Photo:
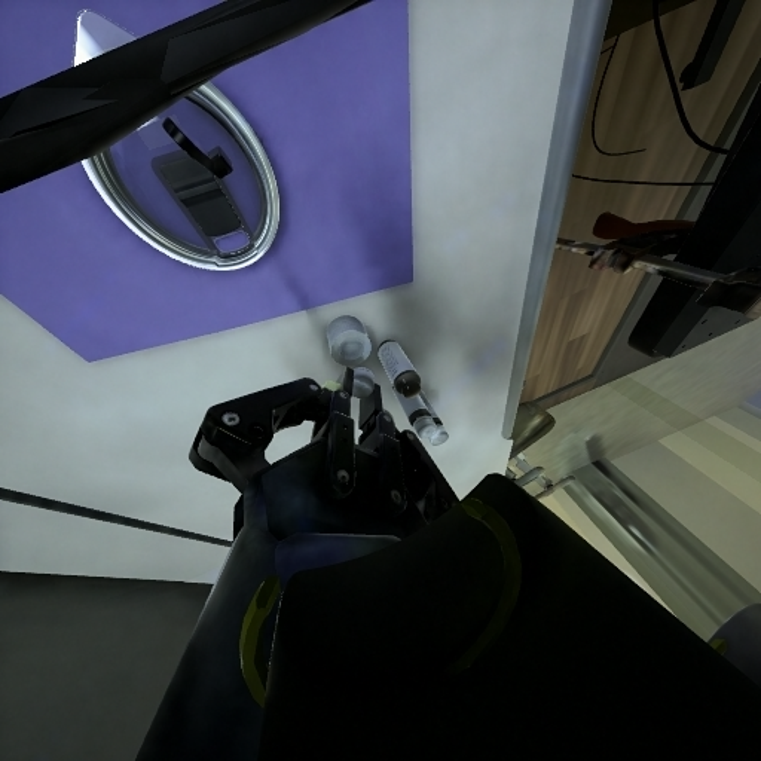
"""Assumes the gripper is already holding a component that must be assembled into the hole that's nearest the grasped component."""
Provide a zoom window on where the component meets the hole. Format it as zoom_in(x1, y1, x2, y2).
zoom_in(260, 290, 410, 440)
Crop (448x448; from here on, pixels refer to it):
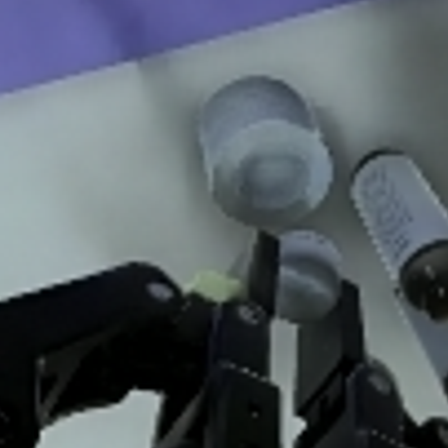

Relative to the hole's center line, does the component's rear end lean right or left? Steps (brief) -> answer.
Leading end at [302, 264]
10 mm back along its center line: [301, 284]
If it were straight, that would be at [310, 288]
The difference has a component of 7.8 px left
At about 3.86 px/mm, that's 7.8 / 3.86 = 2.0 mm
Its rear end leans asin(2.0 / 10) = 12° that way, so its leading end points right
Answer: left

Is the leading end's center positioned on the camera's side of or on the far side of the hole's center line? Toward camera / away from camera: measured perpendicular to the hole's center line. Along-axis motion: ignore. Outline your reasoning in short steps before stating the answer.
Leading end at [302, 264], hole at [273, 178]
Gap along the axis ≈ 28.4 mm
Pushed straight in, it lands at [281, 206]
Its miss has a component of 28.9 px away from the camera
Scale that way ≈ 2.79 px/mm
Offset = 28.9 / 2.79 = 10.4 mm
Answer: far side

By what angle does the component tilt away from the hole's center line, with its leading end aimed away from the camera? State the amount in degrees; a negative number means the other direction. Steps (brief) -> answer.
Leading end at [302, 264]
10 mm back along its center line: [301, 284]
If it were straight, that would be at [310, 288]
The difference has a component of 5.7 px towards the camera
At about 2.8 px/mm, that's 5.7 / 2.8 = 2.0 mm
Its rear end leans asin(2.0 / 10) = 12° that way, so its leading end points away from the camera
Answer: +12
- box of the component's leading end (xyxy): [262, 230, 341, 297]
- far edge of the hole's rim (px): [283, 207]
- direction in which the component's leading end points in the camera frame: [-0.04, -0.53, 0.85]
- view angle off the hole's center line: 34°
